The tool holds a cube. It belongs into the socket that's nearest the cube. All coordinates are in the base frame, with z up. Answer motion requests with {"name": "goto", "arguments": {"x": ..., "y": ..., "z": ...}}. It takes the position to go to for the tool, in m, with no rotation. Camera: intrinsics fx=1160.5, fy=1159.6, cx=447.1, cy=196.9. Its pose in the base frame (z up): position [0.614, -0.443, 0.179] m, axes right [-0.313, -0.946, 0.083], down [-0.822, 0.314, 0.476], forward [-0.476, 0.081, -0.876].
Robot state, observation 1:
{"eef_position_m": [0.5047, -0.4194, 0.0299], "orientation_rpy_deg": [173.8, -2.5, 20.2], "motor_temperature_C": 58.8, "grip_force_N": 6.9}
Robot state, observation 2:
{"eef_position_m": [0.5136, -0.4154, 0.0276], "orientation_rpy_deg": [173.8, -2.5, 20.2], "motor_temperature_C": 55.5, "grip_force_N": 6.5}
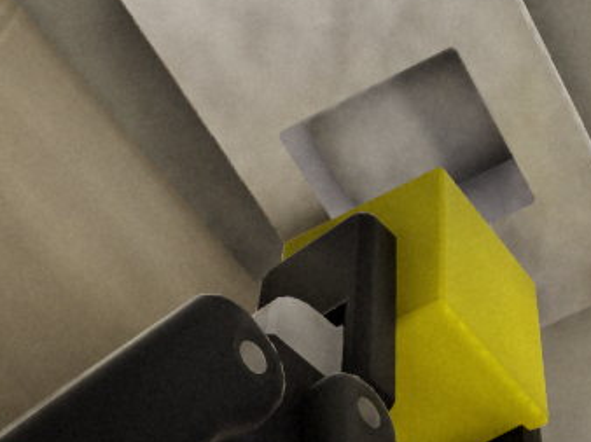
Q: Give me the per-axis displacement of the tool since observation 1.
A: [0.0089, 0.0040, -0.0023]
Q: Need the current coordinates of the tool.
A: [0.5136, -0.4154, 0.0276]
